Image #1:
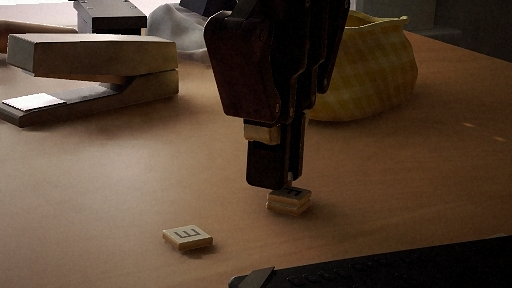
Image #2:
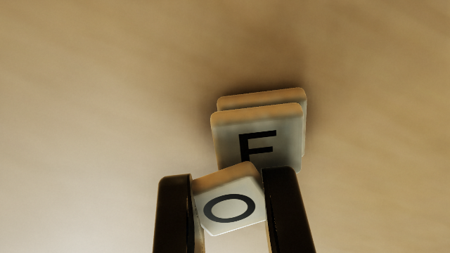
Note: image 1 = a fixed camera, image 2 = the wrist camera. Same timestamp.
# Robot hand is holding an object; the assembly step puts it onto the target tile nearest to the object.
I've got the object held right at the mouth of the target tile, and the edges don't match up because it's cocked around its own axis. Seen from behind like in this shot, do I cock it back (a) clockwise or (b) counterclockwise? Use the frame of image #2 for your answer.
a
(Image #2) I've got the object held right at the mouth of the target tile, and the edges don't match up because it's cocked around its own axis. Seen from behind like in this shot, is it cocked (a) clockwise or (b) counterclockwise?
b
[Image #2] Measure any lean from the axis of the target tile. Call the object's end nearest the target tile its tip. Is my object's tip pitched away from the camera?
No.
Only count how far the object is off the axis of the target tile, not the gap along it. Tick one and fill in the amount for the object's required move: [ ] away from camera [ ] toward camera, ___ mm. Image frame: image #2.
Toward camera, 11.7 mm
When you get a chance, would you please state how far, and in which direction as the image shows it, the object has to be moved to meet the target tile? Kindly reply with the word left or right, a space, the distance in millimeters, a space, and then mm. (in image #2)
right 8.0 mm
